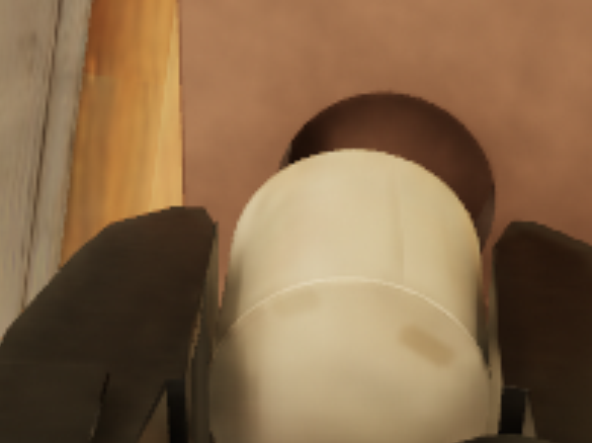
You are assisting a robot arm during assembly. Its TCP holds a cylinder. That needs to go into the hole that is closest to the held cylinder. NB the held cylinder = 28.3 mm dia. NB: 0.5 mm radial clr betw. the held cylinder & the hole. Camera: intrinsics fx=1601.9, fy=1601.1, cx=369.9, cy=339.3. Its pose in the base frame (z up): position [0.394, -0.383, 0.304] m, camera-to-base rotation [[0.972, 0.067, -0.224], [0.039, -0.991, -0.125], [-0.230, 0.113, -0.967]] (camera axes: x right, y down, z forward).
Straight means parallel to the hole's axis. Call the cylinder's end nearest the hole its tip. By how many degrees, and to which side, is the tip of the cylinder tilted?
4.2° to the left

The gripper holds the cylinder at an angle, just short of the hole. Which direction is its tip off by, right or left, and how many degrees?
Left, 4.2 degrees

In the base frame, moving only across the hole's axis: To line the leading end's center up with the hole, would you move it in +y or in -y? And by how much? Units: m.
-y, 0.0018 m

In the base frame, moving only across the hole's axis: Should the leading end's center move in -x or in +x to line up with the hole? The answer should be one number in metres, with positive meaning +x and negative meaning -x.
+0.0016

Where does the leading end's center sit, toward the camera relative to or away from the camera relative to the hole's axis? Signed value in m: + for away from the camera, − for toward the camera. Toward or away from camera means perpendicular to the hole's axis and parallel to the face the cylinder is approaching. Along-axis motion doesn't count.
-0.0015

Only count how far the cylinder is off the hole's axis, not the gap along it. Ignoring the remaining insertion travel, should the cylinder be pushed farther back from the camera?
Yes.

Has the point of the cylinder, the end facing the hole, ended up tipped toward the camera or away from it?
Toward the camera

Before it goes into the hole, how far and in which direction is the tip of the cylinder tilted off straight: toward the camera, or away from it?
8.6° toward the camera

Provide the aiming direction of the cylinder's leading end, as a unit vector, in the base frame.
[-0.21, 0.40, -0.89]

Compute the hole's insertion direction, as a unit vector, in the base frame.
[-0.17, 0.25, -0.95]

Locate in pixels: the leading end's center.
(355, 262)

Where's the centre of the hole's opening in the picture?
(384, 201)

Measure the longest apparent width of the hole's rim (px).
221 px

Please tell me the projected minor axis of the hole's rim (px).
211 px

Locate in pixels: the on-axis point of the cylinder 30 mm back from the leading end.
(348, 405)

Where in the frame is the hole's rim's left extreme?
(276, 179)

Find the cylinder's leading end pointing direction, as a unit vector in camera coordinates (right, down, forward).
[0.01, -0.51, 0.86]

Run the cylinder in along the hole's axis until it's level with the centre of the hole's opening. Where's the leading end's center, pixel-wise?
(371, 187)

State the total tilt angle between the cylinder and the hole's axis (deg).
9.6°
